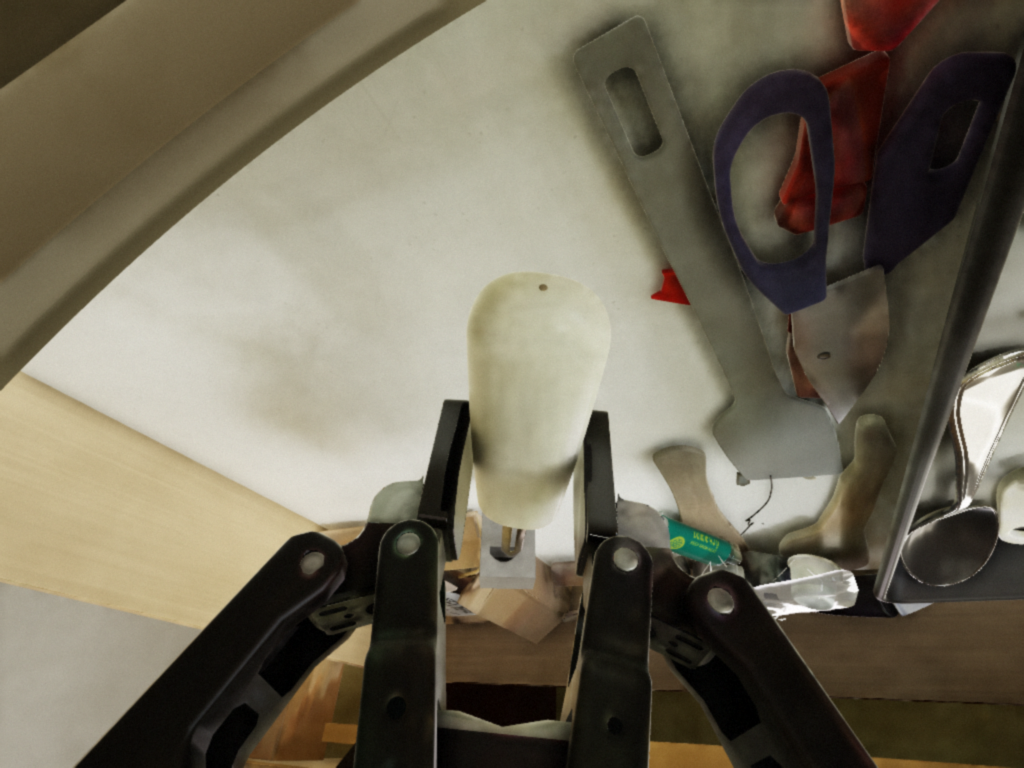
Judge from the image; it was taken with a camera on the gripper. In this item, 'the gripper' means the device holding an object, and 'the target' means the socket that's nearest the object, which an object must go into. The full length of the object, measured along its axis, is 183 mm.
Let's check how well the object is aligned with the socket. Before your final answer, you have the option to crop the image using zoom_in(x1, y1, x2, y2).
zoom_in(460, 520, 560, 620)
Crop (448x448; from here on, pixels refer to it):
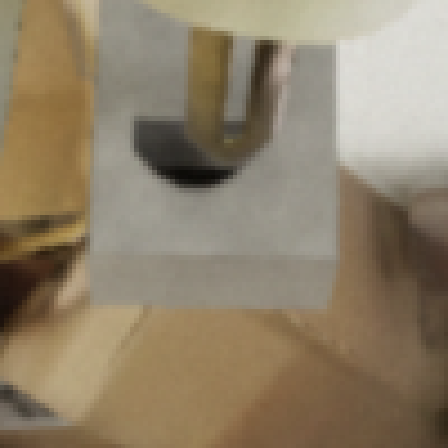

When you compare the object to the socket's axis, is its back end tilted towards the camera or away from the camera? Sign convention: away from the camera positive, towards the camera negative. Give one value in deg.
-1

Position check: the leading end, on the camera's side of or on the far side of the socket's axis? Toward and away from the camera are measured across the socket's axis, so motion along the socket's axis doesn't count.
camera's side

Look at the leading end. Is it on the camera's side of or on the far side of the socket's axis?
camera's side

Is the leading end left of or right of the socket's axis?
right

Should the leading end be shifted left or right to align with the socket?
left

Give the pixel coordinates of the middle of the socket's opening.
(196, 153)

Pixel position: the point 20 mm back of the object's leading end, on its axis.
(236, 106)

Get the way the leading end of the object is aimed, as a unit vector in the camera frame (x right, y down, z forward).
[-0.04, 0.55, 0.84]

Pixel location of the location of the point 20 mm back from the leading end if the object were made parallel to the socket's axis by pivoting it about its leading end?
(235, 102)

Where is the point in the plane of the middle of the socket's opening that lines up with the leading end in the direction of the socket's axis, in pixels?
(227, 185)
